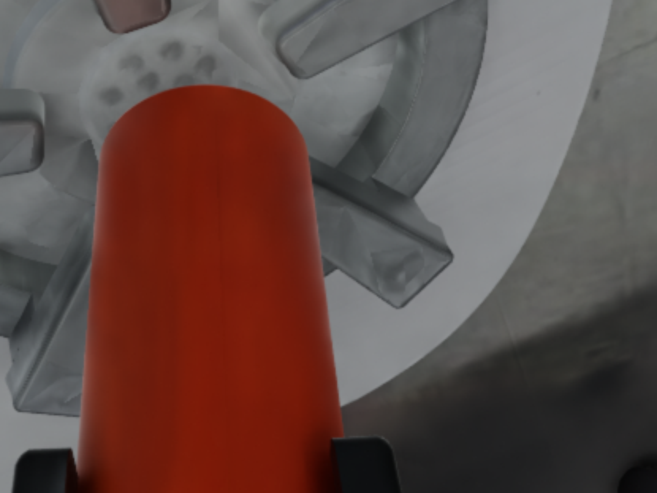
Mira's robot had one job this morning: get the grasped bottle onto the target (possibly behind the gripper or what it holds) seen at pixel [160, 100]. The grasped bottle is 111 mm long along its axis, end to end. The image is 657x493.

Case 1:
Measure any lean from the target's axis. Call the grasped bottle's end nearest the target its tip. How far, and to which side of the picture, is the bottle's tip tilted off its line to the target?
14° to the right

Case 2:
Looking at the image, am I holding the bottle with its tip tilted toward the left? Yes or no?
No

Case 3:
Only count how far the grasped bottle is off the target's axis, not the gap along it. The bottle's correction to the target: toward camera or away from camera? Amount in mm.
Toward camera, 2 mm.

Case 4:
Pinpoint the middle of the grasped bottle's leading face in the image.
(203, 162)

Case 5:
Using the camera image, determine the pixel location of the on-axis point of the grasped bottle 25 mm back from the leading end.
(206, 271)

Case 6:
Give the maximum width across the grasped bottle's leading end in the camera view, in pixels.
208 px

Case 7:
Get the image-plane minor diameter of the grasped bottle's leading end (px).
153 px

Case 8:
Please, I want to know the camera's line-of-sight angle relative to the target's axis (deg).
36 degrees

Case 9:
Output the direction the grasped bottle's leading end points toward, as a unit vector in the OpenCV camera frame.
[0.00, -0.64, 0.77]

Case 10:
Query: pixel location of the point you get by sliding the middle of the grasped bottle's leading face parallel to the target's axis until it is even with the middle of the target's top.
(178, 100)

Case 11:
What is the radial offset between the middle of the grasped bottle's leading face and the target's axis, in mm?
4 mm
